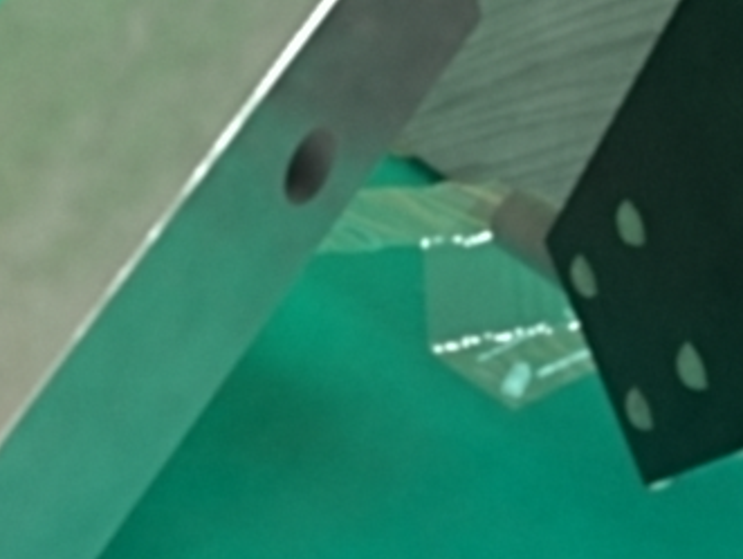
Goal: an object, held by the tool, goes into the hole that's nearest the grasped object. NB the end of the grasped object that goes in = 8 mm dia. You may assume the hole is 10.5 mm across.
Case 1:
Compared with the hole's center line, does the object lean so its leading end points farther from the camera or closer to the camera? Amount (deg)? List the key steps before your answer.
If it were straight, the object would be seen about 70° from end-on
It's seen about 48° from end-on
Its rear end leans 70 - 48 = 22° closer to the camera, so its leading end points farther from the camera
Final answer: 22 deg farther
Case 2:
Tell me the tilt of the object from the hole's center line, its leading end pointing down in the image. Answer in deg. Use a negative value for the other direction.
-5
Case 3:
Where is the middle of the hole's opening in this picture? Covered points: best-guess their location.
(310, 166)
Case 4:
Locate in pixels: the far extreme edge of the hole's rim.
(329, 175)
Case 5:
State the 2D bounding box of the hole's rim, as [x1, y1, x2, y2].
[283, 125, 336, 206]
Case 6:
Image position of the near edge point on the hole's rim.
(291, 157)
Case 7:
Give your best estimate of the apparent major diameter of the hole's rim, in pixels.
87
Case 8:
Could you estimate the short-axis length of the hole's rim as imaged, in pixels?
42
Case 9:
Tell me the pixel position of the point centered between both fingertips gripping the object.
(704, 328)
